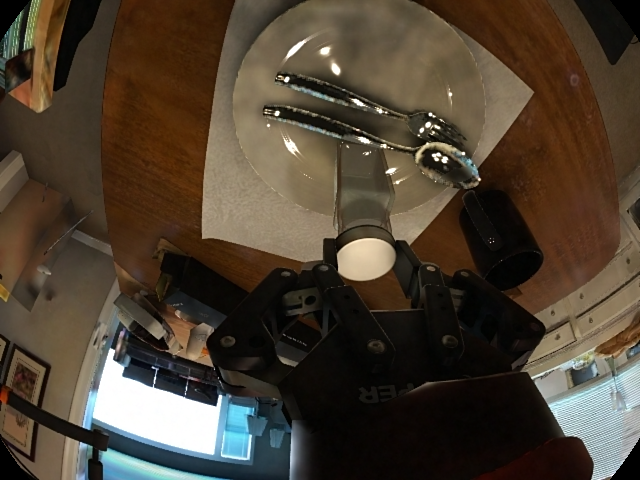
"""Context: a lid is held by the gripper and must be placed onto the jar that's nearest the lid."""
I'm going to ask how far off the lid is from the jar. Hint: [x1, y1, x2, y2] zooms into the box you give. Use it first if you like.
[310, 190, 410, 290]
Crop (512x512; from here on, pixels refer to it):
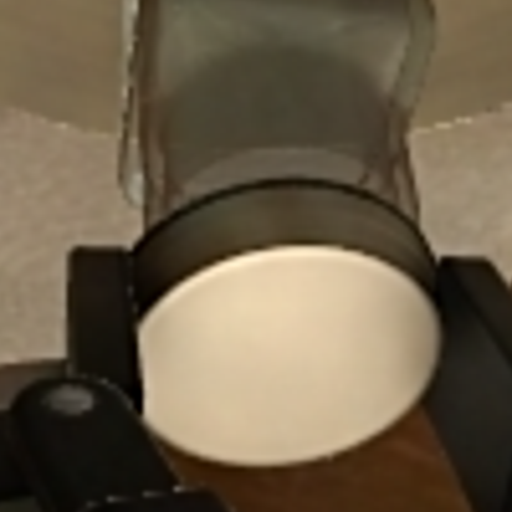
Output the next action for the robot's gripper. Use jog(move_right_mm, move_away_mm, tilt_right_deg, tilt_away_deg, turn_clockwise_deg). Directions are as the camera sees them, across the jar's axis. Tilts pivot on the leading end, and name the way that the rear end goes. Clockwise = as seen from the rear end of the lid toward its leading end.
jog(1.9, -3.5, -5, 5, 0)
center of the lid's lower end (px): (273, 302)
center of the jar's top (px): (282, 232)
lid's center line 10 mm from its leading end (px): (283, 358)
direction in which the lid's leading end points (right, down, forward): [-0.01, -0.68, 0.73]
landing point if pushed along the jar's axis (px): (270, 251)
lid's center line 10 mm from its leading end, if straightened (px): (277, 364)
